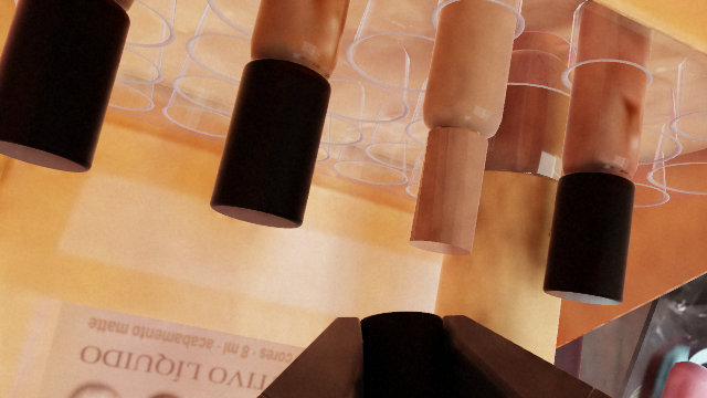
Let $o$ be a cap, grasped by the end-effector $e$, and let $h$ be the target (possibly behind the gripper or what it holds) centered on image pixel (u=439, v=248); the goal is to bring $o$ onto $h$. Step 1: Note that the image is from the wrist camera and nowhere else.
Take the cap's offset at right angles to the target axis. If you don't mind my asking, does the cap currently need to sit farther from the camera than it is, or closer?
closer
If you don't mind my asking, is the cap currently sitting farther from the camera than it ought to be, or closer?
farther
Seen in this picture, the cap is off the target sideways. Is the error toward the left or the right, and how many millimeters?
Toward the left, 4.6 mm
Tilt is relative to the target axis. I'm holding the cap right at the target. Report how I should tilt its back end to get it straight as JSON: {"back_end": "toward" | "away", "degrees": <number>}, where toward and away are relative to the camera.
{"back_end": "away", "degrees": 10}
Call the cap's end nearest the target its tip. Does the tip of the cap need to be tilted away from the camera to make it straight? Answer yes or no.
no
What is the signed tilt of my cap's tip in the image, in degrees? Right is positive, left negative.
-13°
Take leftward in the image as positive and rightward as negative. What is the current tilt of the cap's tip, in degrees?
13°
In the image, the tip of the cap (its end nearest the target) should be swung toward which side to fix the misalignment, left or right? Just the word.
right
